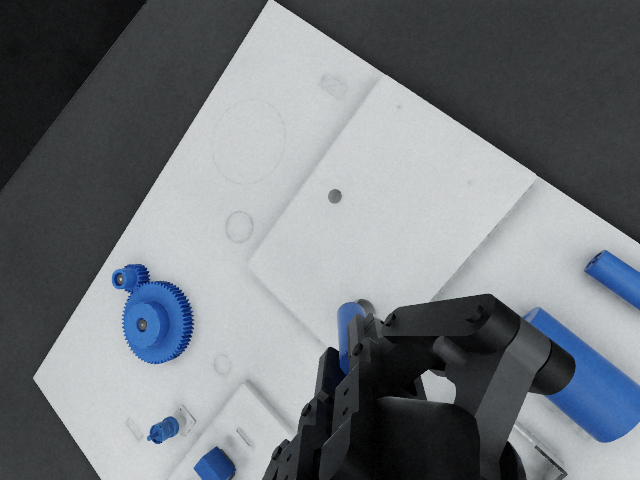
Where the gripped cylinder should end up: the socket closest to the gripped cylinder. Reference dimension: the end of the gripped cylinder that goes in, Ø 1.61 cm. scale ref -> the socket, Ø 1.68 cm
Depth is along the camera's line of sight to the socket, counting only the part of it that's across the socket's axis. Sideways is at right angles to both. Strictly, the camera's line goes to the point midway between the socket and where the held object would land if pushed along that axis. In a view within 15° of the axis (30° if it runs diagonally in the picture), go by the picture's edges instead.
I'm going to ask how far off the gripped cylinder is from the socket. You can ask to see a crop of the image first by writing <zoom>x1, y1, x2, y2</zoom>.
<zoom>320, 240, 420, 340</zoom>
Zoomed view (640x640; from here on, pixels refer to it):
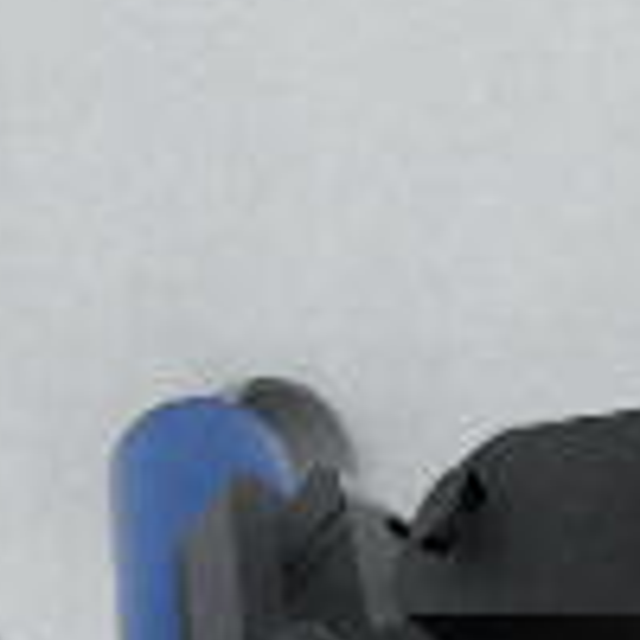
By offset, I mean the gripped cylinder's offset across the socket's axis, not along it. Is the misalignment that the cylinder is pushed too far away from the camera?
Yes
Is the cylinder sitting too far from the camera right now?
Yes
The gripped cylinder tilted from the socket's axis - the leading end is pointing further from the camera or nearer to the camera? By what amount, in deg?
Can't tell exactly from this view: somewhere between 5° nearer and 23° further. I'd look again from closer, or from another side.
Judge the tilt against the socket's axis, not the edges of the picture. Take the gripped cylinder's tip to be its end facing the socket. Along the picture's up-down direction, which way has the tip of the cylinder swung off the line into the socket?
Upward
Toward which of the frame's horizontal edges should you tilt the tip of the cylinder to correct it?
Toward the bottom edge
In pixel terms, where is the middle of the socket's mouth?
(267, 468)
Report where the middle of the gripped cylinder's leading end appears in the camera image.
(196, 478)
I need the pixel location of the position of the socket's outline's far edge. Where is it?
(190, 504)
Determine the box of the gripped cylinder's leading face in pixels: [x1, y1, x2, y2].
[106, 394, 287, 561]
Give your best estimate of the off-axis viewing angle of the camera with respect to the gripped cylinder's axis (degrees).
25
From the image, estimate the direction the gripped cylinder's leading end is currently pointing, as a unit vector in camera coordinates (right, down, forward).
[0.00, -0.25, 0.97]
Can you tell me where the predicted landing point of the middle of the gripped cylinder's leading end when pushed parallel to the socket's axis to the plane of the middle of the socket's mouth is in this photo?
(249, 454)
